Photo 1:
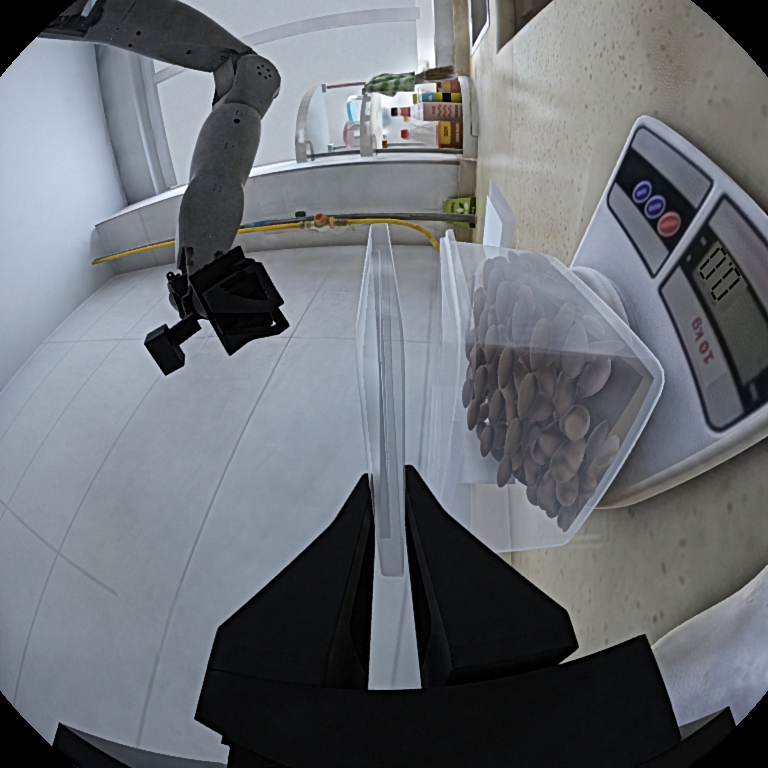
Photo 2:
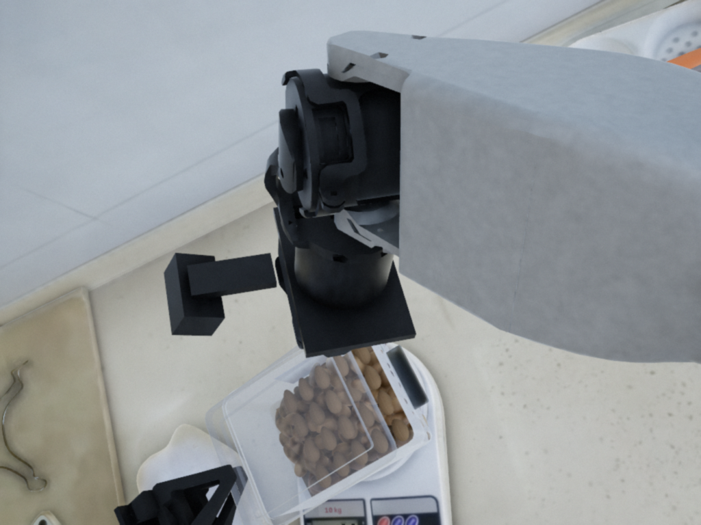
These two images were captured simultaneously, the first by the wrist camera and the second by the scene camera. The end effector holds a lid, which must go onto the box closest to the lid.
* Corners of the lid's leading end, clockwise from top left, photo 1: (386, 220), (404, 335), (403, 583), (392, 381)
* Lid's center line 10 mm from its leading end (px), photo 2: (290, 433)
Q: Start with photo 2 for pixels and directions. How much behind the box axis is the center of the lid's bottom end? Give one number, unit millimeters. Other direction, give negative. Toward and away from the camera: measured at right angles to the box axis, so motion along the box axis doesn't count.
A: +5.7
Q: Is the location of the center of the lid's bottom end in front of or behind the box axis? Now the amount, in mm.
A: Behind, 5.7 mm
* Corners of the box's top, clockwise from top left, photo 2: (221, 402), (359, 317), (420, 438), (269, 523)
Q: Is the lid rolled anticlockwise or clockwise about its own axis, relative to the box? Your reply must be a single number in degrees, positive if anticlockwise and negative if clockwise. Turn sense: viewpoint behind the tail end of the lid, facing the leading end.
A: 0
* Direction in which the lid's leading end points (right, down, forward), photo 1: [1.00, -0.04, -0.01]
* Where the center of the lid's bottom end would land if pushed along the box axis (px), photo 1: (437, 375)
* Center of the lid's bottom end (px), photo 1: (395, 372)
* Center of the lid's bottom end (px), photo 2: (296, 432)
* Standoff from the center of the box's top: 21.1 mm
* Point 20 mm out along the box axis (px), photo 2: (304, 418)
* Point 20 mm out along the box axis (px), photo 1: (399, 372)
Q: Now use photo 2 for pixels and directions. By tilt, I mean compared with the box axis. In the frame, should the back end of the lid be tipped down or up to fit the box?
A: up
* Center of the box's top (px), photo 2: (314, 419)
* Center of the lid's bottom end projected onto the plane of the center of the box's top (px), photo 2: (307, 433)
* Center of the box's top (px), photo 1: (436, 375)
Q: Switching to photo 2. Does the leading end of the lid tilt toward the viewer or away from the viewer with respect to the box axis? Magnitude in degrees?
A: Toward, 8°
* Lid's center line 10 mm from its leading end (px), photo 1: (375, 373)
